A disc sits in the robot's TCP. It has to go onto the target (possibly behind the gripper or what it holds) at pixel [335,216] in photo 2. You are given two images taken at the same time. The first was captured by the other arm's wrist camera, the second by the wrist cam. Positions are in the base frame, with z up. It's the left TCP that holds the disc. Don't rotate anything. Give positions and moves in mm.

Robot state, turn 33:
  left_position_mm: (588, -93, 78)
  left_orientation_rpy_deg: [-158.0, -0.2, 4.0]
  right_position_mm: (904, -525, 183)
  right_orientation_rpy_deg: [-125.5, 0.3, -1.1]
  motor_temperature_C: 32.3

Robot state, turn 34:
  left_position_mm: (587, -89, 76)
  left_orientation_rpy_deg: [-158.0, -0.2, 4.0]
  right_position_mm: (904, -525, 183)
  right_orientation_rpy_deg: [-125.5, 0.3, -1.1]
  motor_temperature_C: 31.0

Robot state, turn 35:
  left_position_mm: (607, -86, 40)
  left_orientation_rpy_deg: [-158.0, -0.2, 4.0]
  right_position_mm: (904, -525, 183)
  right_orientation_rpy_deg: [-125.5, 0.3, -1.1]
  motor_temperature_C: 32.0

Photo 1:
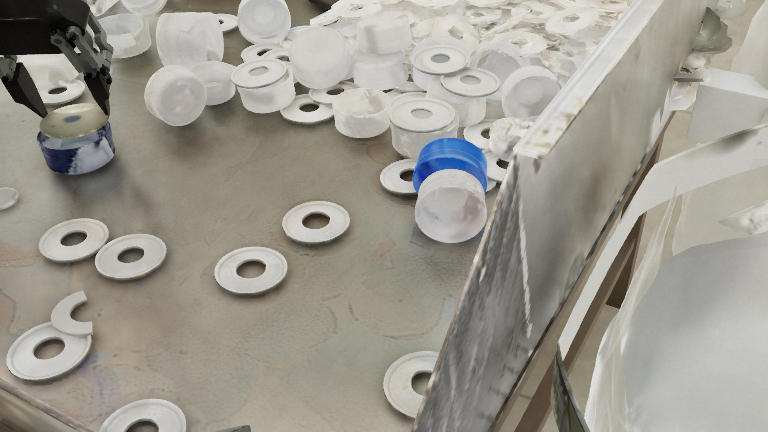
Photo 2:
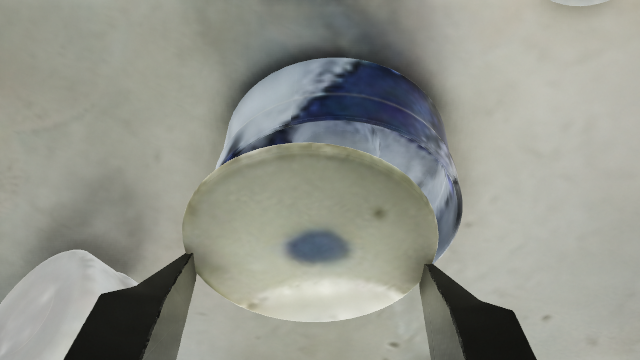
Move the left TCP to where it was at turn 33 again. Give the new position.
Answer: (588, -93, 78)

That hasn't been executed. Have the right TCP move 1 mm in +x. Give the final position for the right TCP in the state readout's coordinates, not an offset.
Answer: (905, -525, 183)
